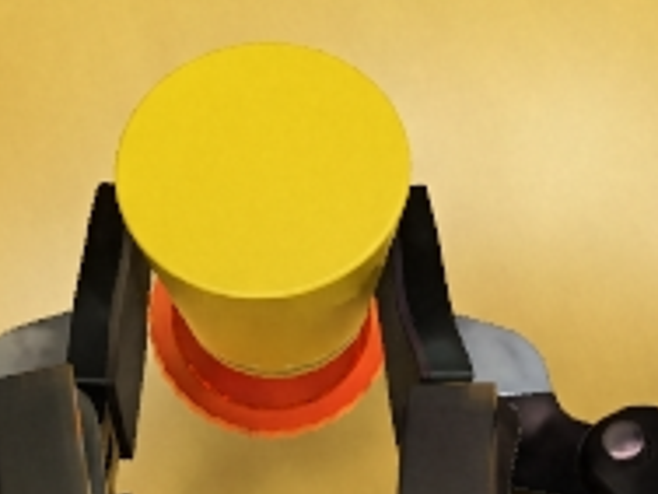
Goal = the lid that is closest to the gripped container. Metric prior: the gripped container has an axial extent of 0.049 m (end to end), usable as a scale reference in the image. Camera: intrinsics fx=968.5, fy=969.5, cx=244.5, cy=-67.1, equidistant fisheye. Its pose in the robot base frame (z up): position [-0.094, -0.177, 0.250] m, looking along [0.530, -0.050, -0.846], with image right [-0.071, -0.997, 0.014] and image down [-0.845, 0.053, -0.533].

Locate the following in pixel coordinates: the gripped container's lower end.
(276, 289)
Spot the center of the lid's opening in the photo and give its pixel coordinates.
(272, 312)
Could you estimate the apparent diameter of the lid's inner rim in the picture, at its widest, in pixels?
197 px
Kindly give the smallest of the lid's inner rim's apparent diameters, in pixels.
186 px
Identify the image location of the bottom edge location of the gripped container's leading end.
(276, 379)
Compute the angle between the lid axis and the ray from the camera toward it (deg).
10.0°
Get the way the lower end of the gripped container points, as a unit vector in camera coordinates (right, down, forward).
[0.07, 0.68, 0.73]
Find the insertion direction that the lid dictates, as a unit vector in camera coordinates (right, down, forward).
[-0.01, 0.53, 0.85]
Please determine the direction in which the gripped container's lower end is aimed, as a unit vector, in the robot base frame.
[-0.19, -0.07, -0.98]
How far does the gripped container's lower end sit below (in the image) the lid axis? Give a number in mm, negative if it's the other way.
-1.6
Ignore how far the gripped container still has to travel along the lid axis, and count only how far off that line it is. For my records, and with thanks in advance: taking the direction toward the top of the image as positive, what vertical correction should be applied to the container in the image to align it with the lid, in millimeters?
-1.6 mm
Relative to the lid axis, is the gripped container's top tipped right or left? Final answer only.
Left
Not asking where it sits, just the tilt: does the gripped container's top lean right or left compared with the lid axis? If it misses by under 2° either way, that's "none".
Left
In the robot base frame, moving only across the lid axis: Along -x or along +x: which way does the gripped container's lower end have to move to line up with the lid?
-x
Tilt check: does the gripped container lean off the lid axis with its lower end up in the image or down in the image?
Down
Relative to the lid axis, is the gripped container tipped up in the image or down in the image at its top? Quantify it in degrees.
Up, 10.9°
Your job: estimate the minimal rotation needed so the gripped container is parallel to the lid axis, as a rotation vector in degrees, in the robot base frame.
[4, -11, 0]
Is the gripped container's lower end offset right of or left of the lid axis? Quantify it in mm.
Right, 0.3 mm
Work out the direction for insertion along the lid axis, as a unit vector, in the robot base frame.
[0.00, 0.00, -1.00]
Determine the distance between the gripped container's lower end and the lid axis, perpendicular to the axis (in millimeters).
1.6 mm
